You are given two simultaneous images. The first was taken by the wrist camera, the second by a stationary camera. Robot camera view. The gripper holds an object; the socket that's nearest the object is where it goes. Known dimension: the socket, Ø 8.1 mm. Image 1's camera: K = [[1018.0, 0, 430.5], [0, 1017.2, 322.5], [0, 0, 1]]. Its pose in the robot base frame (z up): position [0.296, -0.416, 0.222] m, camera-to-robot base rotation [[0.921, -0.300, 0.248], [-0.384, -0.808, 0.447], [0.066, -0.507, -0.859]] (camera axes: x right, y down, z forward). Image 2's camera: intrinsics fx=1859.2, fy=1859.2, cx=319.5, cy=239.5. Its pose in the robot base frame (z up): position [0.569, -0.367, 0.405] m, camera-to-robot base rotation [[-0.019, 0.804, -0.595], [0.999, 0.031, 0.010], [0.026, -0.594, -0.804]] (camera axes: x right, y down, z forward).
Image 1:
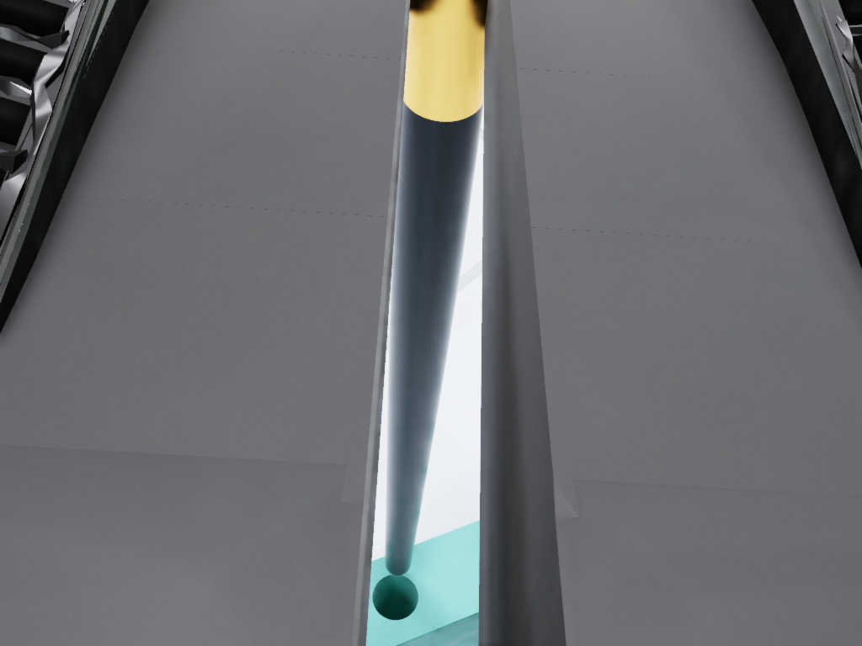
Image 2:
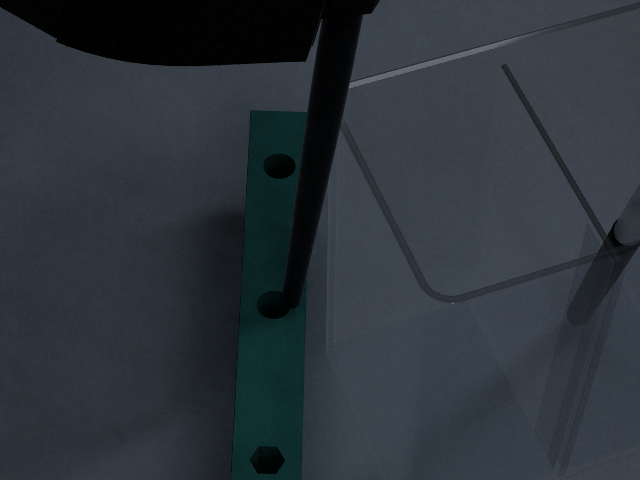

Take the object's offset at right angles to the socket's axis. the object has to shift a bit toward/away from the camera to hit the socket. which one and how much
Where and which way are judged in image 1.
toward, 4.4 mm
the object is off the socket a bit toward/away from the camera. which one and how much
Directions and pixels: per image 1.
away, 4.4 mm
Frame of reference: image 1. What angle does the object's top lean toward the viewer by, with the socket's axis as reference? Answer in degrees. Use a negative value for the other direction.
-5
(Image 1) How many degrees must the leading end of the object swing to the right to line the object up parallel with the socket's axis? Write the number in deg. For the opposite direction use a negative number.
-1
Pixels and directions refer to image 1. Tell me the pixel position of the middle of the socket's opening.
[395, 597]
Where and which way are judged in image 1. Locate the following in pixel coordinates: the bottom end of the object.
[397, 567]
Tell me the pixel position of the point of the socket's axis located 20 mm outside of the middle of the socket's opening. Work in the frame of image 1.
[399, 562]
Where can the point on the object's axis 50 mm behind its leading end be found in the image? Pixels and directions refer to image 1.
[411, 425]
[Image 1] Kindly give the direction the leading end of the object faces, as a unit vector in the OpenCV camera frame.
[-0.06, 0.58, 0.81]
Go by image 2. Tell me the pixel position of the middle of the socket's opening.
[273, 304]
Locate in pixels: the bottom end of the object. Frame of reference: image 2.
[290, 304]
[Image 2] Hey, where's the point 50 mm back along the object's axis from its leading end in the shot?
[313, 178]
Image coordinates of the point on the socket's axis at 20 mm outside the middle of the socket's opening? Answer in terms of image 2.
[274, 255]
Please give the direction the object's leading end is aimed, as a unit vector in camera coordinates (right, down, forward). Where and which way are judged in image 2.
[-0.11, 0.56, 0.82]
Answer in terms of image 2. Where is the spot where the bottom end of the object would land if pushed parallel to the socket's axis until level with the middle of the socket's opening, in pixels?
[290, 311]
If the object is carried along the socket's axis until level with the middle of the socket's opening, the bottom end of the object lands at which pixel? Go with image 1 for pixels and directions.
[396, 572]
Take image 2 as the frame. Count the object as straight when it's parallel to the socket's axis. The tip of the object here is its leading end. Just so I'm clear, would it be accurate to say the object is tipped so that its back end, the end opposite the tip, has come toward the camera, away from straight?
Yes
